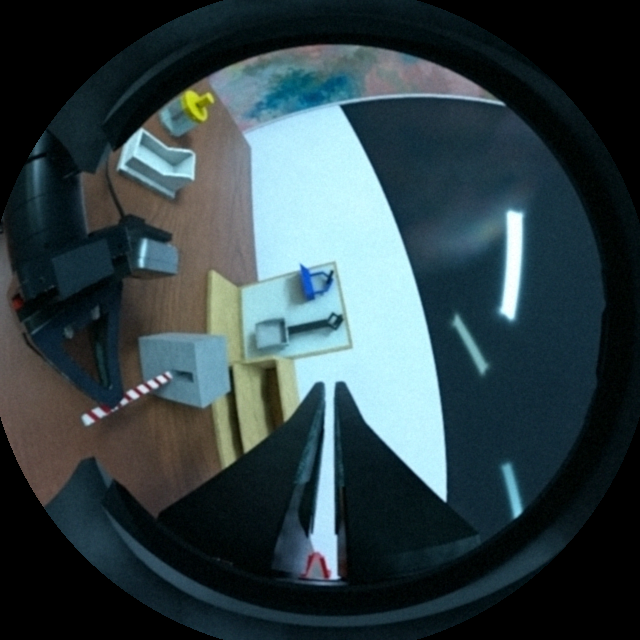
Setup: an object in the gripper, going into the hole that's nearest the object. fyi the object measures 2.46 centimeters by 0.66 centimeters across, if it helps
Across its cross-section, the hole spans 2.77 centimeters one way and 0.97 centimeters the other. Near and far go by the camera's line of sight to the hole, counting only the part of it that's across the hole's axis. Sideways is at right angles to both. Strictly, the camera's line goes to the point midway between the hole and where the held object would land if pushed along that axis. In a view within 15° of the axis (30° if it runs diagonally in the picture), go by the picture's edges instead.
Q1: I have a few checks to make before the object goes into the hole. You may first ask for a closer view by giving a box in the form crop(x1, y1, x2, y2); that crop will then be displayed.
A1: crop(70, 320, 240, 490)
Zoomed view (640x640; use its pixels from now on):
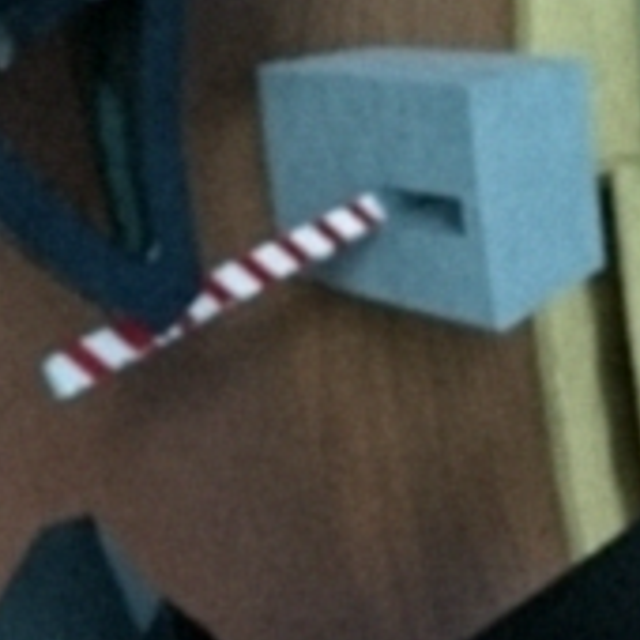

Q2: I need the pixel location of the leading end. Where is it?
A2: (374,212)

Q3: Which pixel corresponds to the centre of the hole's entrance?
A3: (421,211)

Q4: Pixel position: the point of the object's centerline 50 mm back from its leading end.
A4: (223,292)

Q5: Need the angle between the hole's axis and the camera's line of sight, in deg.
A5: 47°

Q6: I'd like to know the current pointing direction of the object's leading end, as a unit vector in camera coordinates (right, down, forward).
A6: [0.16, -0.16, 0.97]

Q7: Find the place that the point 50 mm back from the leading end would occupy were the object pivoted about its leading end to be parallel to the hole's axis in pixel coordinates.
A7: (217,269)

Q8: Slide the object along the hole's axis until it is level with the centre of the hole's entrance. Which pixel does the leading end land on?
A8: (383,209)

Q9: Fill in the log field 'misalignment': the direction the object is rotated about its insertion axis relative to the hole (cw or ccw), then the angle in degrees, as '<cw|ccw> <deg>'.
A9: ccw 29

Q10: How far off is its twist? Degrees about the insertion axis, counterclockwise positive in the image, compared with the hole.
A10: +29

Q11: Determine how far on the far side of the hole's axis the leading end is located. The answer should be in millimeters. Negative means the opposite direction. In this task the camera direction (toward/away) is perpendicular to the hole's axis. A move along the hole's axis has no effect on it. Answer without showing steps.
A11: 14

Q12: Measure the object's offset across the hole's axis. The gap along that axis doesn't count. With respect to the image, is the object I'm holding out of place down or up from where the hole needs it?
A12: up

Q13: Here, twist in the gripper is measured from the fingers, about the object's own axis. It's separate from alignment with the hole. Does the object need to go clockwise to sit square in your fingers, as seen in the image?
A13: Yes

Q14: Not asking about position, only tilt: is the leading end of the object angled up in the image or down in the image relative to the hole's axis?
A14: Up

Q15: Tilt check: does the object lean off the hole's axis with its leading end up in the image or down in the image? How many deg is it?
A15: Up, 5°
